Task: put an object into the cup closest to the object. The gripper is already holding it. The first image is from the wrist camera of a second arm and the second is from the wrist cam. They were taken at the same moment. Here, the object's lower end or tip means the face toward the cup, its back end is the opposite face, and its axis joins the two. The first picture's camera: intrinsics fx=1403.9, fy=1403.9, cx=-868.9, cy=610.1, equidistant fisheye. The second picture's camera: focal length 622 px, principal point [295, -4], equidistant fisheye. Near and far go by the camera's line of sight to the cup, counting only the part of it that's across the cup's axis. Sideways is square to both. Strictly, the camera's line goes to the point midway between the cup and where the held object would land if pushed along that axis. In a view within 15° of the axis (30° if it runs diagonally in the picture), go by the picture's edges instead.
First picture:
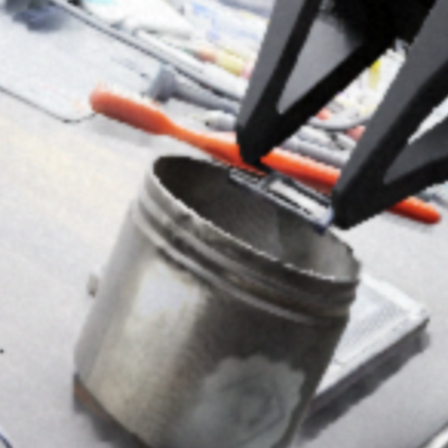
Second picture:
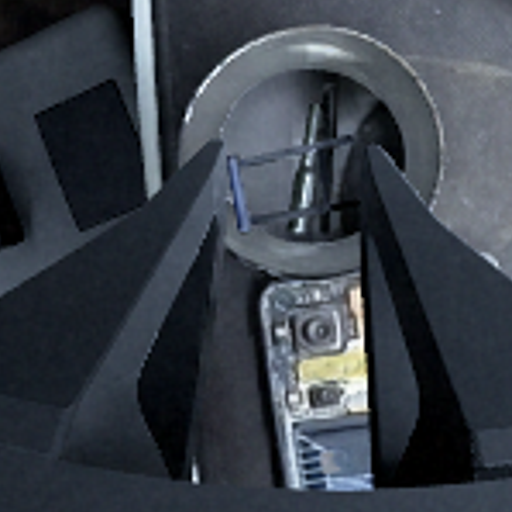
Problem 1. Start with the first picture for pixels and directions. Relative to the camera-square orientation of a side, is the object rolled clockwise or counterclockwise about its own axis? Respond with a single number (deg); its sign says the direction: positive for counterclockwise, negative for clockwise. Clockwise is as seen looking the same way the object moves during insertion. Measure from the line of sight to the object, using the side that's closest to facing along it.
-13
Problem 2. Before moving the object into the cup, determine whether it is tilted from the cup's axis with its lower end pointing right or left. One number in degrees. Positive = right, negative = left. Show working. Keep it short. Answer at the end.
Lower end at [285, 198]
10 mm back along its center line: [295, 161]
If it were straight, that would be at [299, 160]
The difference has a component of 3.9 px left
At about 4.26 px/mm, that's 3.9 / 4.26 = 0.9 mm
Its back end leans asin(0.9 / 10) = 5° that way, so its lower end points right
Final answer: 5
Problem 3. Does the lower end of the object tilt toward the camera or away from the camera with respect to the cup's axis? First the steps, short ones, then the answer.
If it were straight, the object would be seen about 75° from end-on
It's seen about 63° from end-on
Its back end leans 75 - 63 = 12° toward the camera, so its lower end points away from the camera
Final answer: Away
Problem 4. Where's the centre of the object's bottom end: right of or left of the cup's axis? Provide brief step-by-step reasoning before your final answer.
Lower end at [285, 198], cup at [257, 213]
Gap along the axis ≈ 5.2 mm
Pushed straight in, it lands at [278, 218]
Its miss has a component of 21.6 px right
Scale that way ≈ 4.19 px/mm
Offset = 21.6 / 4.19 = 5.2 mm
Final answer: Right
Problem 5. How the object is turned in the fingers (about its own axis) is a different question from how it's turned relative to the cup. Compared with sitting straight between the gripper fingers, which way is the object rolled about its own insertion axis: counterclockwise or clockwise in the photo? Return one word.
counterclockwise
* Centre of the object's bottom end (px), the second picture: [296, 184]
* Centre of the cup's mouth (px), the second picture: [310, 154]
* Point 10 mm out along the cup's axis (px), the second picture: [310, 153]
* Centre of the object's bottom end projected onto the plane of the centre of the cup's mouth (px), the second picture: [296, 183]
